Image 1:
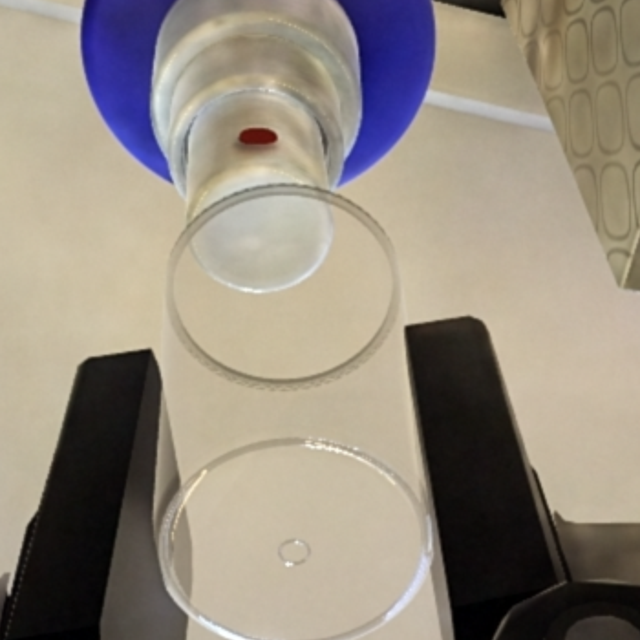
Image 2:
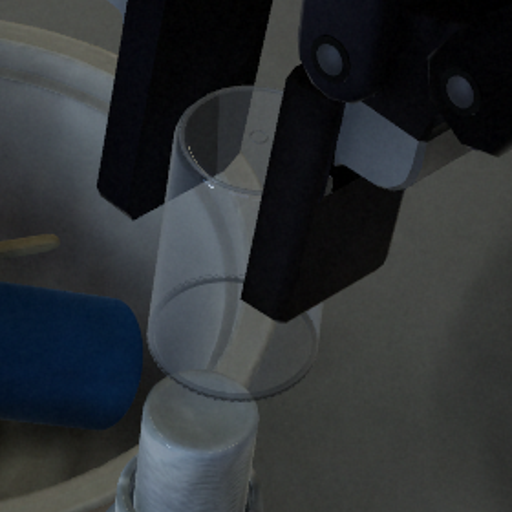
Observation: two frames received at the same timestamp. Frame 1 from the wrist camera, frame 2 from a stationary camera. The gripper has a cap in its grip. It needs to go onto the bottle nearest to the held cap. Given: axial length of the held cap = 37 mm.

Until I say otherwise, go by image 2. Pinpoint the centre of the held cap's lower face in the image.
[232, 338]

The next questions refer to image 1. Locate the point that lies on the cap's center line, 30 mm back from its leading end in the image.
[291, 490]

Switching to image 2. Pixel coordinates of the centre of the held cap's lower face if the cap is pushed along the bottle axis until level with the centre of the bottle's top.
[223, 413]

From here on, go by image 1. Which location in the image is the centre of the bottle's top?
[259, 232]

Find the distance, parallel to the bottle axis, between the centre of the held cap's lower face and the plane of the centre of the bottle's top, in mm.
14.8 mm

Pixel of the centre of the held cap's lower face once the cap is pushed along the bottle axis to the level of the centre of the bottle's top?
[281, 215]

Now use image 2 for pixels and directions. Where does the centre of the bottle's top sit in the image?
[201, 409]

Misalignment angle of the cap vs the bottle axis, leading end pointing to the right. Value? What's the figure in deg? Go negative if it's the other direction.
-1

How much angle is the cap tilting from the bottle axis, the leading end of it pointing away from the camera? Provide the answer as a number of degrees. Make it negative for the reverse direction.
0

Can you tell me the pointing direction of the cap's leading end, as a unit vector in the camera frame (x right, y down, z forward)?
[-0.06, 0.67, 0.74]

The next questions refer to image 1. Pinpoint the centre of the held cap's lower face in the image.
[282, 288]

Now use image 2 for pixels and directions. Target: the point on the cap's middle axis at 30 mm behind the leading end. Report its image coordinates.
[253, 176]

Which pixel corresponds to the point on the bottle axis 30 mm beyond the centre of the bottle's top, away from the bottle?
[218, 254]

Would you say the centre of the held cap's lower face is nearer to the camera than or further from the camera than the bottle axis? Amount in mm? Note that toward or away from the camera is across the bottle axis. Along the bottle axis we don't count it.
Nearer, 0.3 mm

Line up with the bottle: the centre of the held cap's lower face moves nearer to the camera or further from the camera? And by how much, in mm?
Further, 0.3 mm
